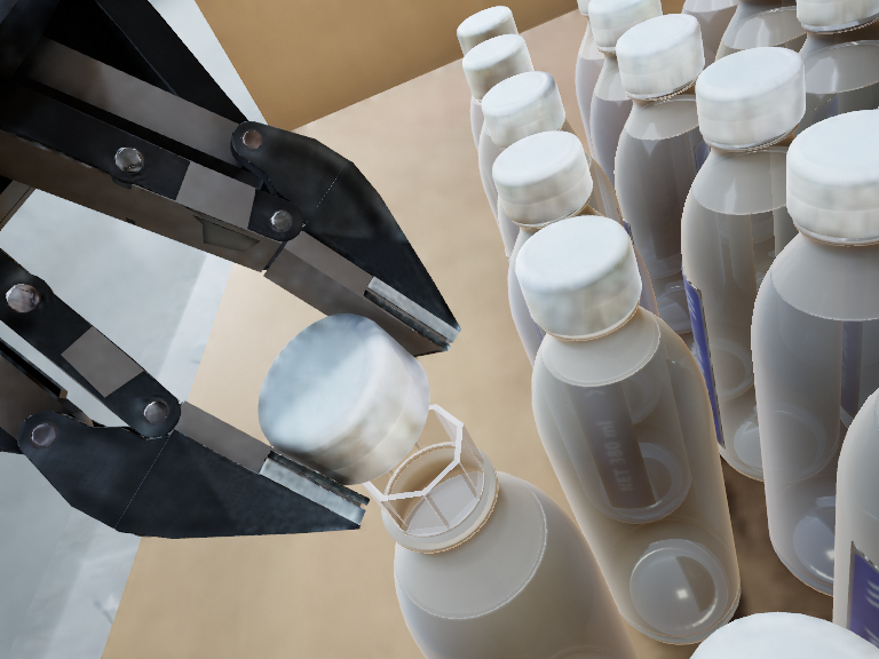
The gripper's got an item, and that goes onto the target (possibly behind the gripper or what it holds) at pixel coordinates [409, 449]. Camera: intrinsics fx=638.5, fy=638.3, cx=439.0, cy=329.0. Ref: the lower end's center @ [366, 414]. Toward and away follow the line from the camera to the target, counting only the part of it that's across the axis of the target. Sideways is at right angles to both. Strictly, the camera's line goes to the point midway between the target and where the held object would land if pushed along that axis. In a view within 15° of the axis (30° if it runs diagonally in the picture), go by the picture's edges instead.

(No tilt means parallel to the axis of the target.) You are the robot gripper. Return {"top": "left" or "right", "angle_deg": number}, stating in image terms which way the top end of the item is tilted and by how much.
{"top": "left", "angle_deg": 12}
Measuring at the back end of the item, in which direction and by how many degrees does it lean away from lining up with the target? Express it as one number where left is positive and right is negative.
+12°
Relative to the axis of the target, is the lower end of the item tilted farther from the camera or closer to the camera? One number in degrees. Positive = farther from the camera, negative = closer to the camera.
+6
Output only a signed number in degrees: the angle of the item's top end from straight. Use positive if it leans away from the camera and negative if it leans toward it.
-6
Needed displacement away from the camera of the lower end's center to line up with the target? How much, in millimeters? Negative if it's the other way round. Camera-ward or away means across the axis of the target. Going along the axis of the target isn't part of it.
-3.4
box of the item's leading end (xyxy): [307, 350, 431, 486]
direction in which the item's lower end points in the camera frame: [0.48, 0.52, 0.71]
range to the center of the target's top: 14.8 cm
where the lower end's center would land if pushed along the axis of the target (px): [391, 449]
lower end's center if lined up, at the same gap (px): [385, 414]
